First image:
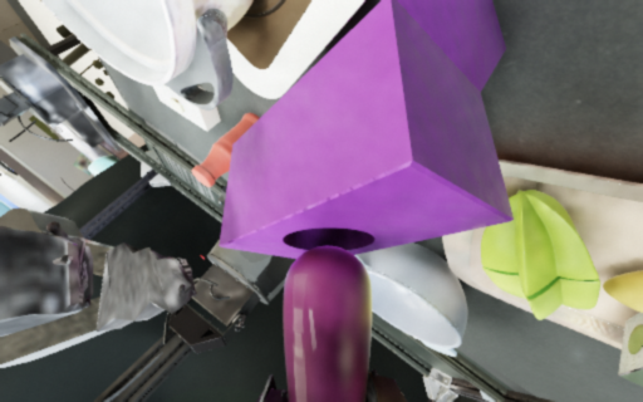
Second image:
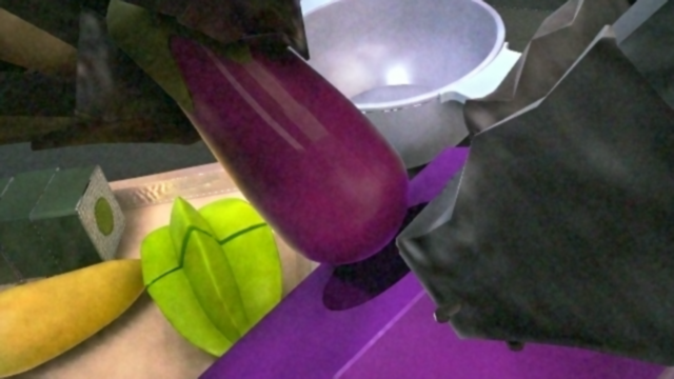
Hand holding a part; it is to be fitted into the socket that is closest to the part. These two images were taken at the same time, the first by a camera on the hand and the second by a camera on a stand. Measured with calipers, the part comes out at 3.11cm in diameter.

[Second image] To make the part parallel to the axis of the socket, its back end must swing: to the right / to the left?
Right
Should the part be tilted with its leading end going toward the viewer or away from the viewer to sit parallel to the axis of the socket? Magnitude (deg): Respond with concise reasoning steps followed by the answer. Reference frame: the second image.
If it were straight, the part would be seen about 71° from end-on
It's seen about 66° from end-on
Its back end leans 71 - 66 = 5° toward the viewer, so its leading end points away from the viewer
Answer: 5 degrees toward
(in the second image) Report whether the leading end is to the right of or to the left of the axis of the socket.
Right
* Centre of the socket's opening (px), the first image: (328, 241)
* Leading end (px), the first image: (327, 247)
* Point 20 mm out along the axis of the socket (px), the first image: (329, 296)
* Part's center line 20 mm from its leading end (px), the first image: (327, 302)
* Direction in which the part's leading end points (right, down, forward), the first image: [0.01, -0.89, 0.46]
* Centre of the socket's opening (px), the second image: (383, 253)
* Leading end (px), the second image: (381, 240)
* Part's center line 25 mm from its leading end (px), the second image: (307, 160)
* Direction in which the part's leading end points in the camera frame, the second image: [0.64, 0.70, 0.31]
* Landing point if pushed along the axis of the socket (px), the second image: (387, 247)
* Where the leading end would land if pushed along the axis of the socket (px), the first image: (327, 242)
